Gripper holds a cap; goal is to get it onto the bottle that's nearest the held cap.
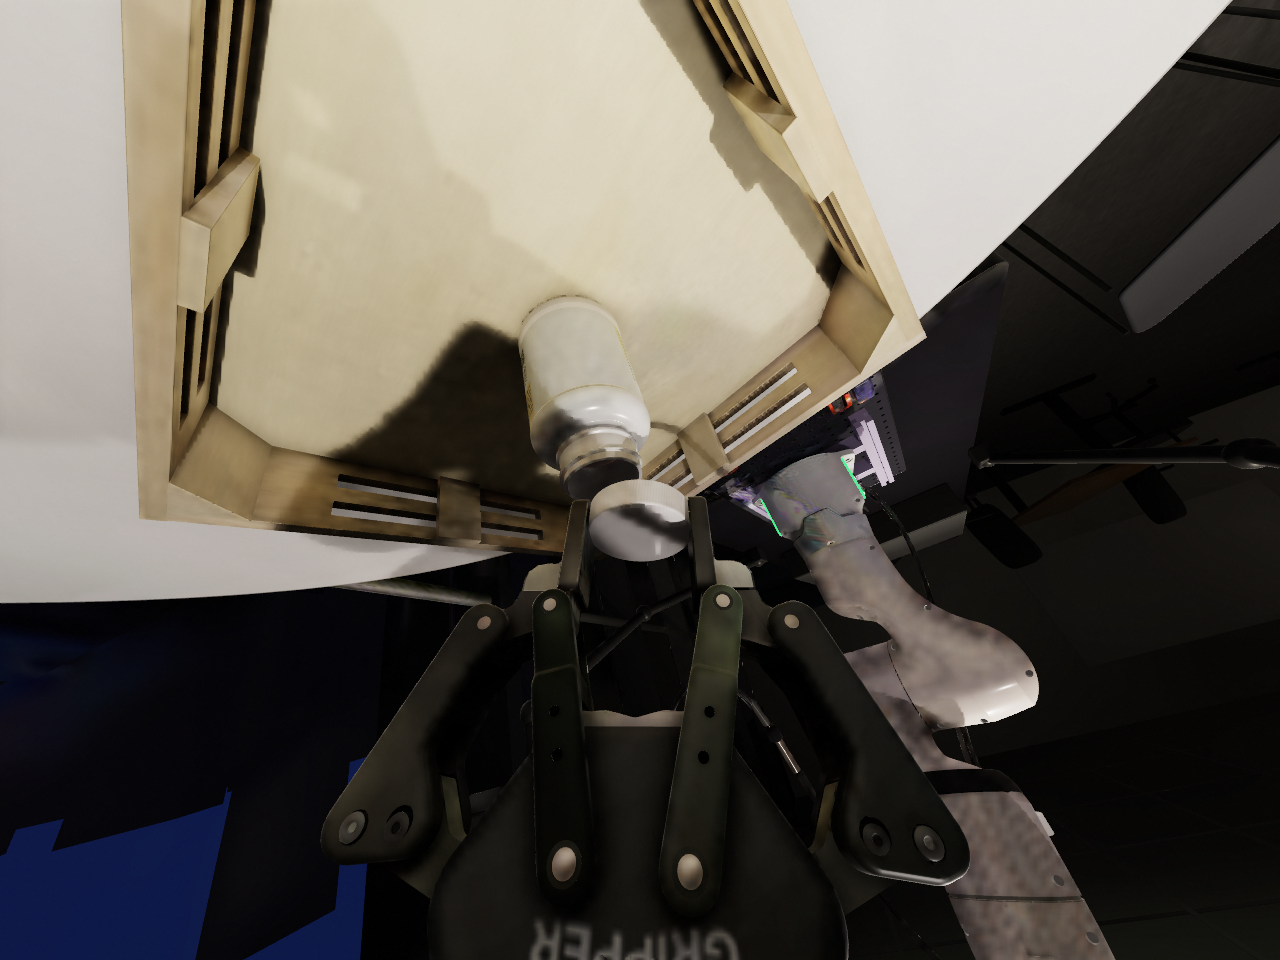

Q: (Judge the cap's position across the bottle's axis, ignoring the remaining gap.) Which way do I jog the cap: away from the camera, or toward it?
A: away
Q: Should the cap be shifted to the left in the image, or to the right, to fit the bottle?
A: It should be shifted to the left.
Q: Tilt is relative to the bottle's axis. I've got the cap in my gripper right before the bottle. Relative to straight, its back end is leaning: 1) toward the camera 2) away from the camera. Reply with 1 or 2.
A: 1
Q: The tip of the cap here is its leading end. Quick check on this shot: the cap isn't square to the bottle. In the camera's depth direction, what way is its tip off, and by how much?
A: Away from the camera, 11.4°
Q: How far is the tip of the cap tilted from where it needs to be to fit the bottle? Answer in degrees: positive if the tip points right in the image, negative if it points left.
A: +14.1°
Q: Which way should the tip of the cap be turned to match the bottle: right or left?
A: Left
